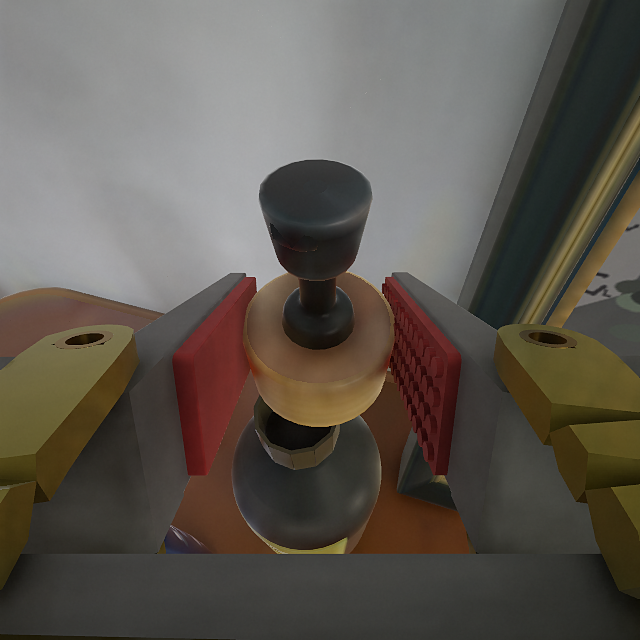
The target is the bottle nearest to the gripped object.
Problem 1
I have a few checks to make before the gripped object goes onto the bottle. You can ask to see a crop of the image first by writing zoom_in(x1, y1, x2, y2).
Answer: zoom_in(140, 50, 530, 440)
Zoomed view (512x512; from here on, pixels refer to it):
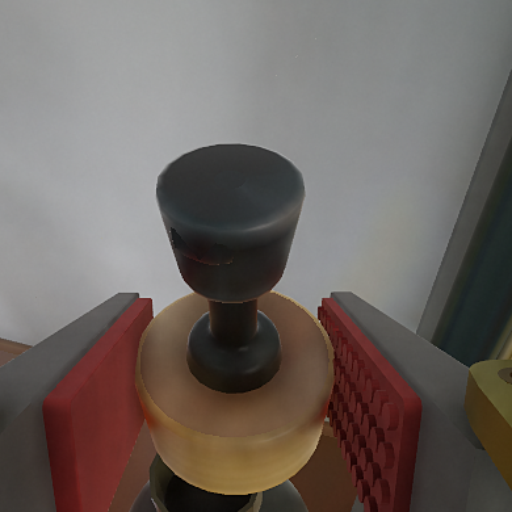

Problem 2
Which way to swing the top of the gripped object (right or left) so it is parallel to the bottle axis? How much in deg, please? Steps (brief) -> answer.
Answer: Bottom at [235, 414]
50 mm back along its center line: [231, 230]
If it were straight, that would be at [226, 231]
The difference has a component of 5.1 px right
At about 7.24 px/mm, that's 5.1 / 7.24 = 0.7 mm
Its top leans asin(0.7 / 50) = 1° that way, so its bottom points left
Final answer: 1 degree left

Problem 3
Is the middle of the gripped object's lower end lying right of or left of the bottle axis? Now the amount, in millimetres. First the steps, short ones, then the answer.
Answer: Bottom at [235, 414], bottle at [205, 473]
Gap along the axis ≈ 35.1 mm
Pushed straight on, it lands at [239, 479]
Its miss has a component of 33.0 px right
Scale that way ≈ 3.62 px/mm
Offset = 33.0 / 3.62 = 9.1 mm
Final answer: 9.1 mm right

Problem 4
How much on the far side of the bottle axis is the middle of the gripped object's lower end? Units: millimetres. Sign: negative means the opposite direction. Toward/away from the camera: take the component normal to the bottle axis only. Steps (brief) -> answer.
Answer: Bottom at [235, 414], bottle at [205, 473]
Gap along the axis ≈ 35.1 mm
Pushed straight on, it lands at [239, 479]
Its miss has a component of 10.3 px closer to the camera
Scale that way ≈ 3.41 px/mm
Offset = 10.3 / 3.41 = 3.0 mm
Final answer: -3.0

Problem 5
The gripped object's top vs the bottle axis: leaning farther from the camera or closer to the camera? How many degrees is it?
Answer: 0 degrees

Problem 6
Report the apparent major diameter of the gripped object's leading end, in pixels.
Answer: 171

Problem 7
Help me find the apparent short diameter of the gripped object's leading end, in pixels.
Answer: 149

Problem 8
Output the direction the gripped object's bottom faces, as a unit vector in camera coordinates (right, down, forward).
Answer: [0.01, 0.61, 0.79]

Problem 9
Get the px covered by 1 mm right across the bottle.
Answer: 3.6

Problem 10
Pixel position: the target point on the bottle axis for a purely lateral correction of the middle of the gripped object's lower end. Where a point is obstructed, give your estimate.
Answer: [193, 408]
